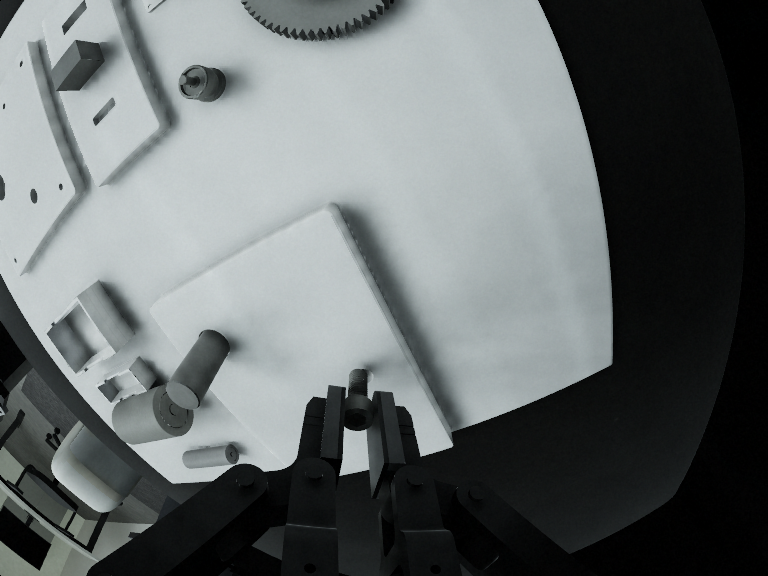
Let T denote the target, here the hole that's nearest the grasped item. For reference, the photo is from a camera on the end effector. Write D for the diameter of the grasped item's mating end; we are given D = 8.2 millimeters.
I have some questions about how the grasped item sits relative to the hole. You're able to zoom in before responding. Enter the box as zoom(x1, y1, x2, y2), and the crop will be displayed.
zoom(260, 320, 380, 440)
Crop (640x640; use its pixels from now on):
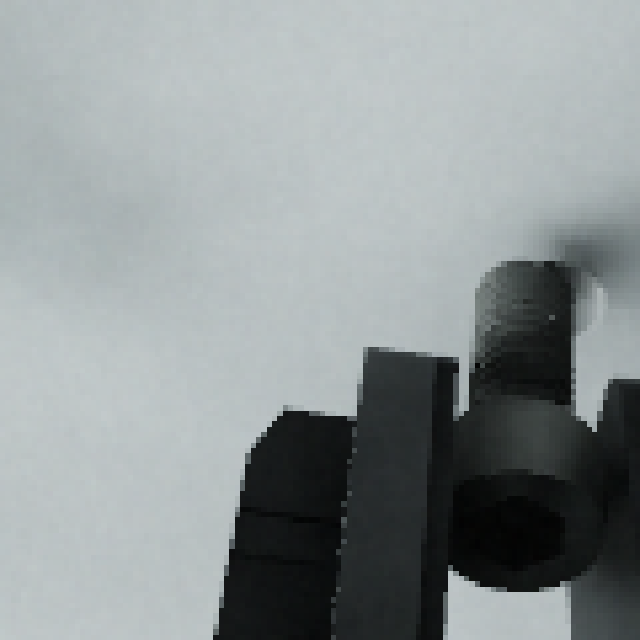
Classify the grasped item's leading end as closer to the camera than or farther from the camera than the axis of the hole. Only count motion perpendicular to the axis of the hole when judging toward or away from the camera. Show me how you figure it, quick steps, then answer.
Leading end at [524, 295], hole at [551, 302]
Gap along the axis ≈ 4.6 mm
Pushed straight in, it lands at [527, 259]
Its miss has a component of 41.1 px closer to the camera
Scale that way ≈ 8.63 px/mm
Offset = 41.1 / 8.63 = 4.8 mm
Answer: Closer
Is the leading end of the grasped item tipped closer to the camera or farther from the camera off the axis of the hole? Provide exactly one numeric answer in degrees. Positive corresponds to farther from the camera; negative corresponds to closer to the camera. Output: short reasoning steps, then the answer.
Leading end at [524, 295]
20 mm back along its center line: [519, 457]
If it were straight, that would be at [512, 470]
The difference has a component of 13.3 px closer to the camera
At about 8.95 px/mm, that's 13.3 / 8.95 = 1.5 mm
Its tail end leans asin(1.5 / 20) = 4° that way, so its leading end points farther from the camera
Answer: +4
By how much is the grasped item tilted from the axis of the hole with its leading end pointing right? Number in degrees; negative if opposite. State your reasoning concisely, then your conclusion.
Leading end at [524, 295]
20 mm back along its center line: [519, 457]
If it were straight, that would be at [512, 470]
The difference has a component of 6.4 px right
At about 13.49 px/mm, that's 6.4 / 13.49 = 0.5 mm
Its tail end leans asin(0.5 / 20) = 1° that way, so its leading end points left
Answer: -1
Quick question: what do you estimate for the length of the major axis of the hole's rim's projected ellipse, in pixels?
103
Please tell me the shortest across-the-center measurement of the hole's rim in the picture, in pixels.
75
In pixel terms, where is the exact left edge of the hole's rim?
[499, 299]
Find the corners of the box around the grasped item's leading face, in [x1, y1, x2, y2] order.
[475, 256, 573, 333]
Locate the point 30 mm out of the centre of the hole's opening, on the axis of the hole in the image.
[538, 567]
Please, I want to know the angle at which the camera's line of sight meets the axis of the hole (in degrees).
42
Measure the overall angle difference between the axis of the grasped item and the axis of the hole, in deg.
4
